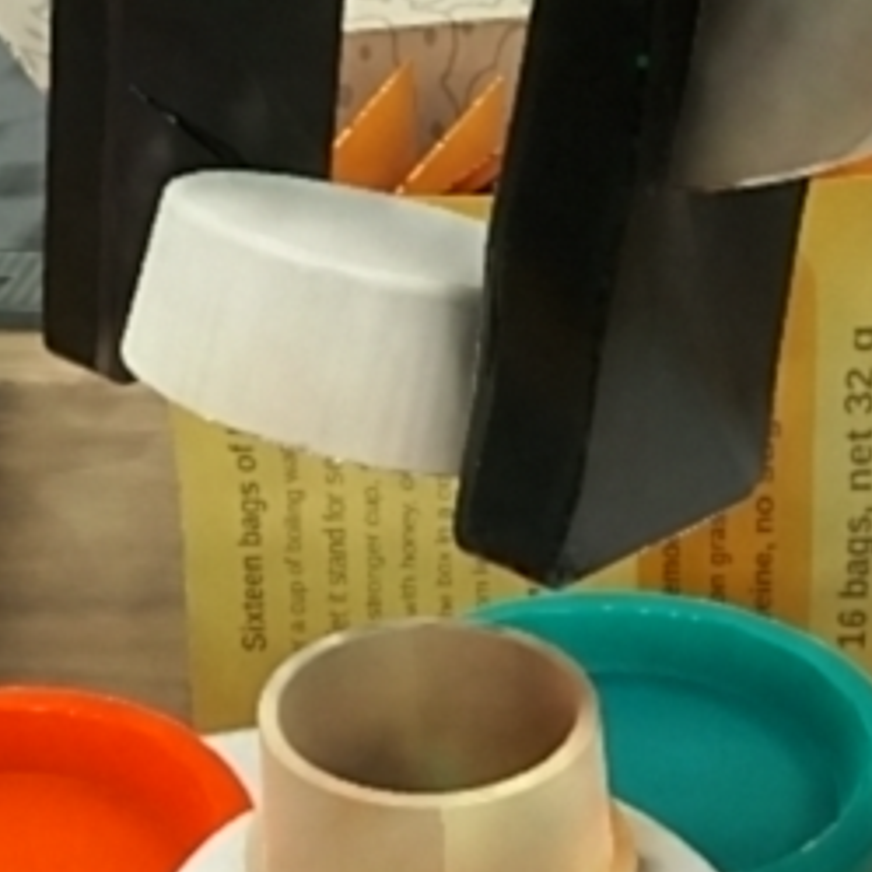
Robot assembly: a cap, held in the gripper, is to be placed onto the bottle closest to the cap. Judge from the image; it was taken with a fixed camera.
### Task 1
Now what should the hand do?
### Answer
Swing the cap's top 18 degrees left and 12 degrees toward the camera, pivoting on its lower end. Shift the cap 4.5 mm right and 5.0 mm toward the camera. Then guide it straight on.
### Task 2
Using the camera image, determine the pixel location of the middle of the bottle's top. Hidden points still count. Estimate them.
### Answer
x=425, y=702
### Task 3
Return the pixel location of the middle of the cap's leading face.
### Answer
x=333, y=401
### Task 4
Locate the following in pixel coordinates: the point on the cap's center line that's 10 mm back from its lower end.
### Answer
x=372, y=249
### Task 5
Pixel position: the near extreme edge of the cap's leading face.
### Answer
x=348, y=468
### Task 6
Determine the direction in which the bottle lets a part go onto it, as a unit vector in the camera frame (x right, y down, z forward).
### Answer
[0.15, 0.89, 0.44]
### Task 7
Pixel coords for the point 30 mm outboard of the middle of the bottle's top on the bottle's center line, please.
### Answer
x=401, y=277
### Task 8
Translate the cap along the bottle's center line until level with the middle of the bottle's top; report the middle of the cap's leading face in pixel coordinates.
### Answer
x=352, y=662
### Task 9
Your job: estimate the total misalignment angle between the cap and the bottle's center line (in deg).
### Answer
21 degrees
